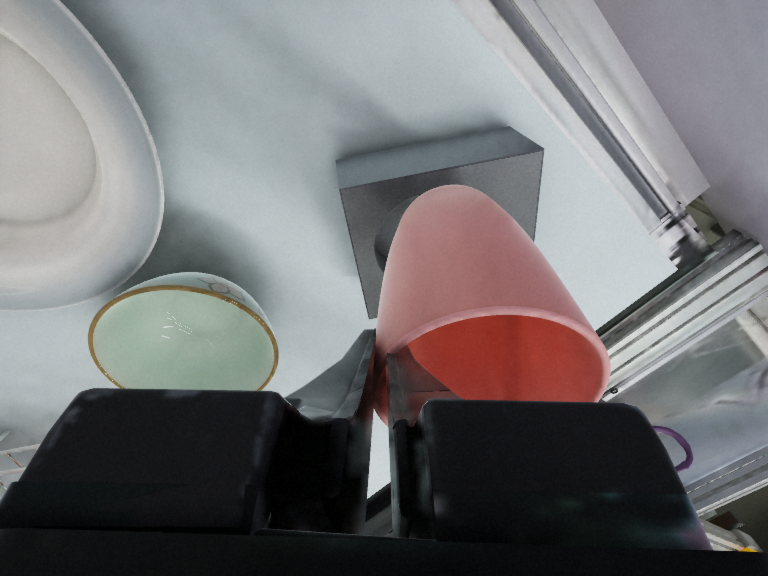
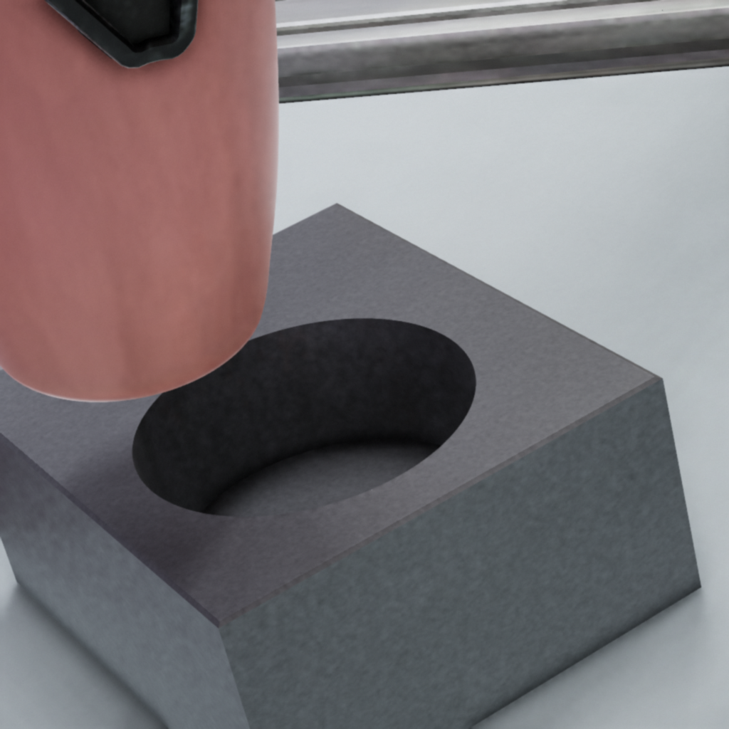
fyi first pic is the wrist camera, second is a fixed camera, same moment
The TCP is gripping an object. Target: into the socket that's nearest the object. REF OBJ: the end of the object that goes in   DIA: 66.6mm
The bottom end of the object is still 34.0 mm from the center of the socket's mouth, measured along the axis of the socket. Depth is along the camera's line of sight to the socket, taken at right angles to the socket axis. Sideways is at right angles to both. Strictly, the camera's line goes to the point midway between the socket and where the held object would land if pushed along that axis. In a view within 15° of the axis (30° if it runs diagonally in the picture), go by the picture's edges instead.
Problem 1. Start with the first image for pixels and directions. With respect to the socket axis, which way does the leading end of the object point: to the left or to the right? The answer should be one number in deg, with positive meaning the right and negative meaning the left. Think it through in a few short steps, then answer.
Leading end at (448, 229)
50 mm back along its center line: (461, 288)
If it were straight, that would be at (479, 283)
The difference has a component of 18.3 px to the left
At about 2.3 px/mm, that's 18.3 / 2.3 = 8.0 mm
Its rear end leans asin(8.0 / 50) = 9° that way, so its leading end points to the right
Answer: 9

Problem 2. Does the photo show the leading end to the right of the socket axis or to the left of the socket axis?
right

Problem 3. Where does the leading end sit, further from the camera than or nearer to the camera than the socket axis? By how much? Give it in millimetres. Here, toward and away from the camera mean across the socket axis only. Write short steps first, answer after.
The first image: leading end at (448, 229), socket at (428, 244)
The second image: leading end at (128, 320), socket at (303, 411)
Let g be the gap along the axis, d the offset away from the first image's camera, and s the offset to the right in the first image
s ≈ 14.6 mm
In the first image it looks -2.4 mm out along the axis: 0.55 g + 0.83 d - 0.04 s = -2.4
In the second image it looks 26.1 mm out along the axis: 0.86 g + 0.35 d + 0.38 s = 26.1
Solving: g = 33.9 mm, d = -24.7 mm
Answer: nearer, 24.7 mm
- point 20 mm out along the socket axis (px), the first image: (435, 260)
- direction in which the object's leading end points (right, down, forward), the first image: [0.01, -0.64, 0.77]
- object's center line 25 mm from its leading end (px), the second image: (106, 214)
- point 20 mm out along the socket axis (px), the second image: (280, 328)
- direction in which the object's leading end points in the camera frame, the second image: [0.10, 0.79, 0.61]
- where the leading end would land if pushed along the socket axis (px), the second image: (172, 463)
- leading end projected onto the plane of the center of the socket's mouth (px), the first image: (433, 203)
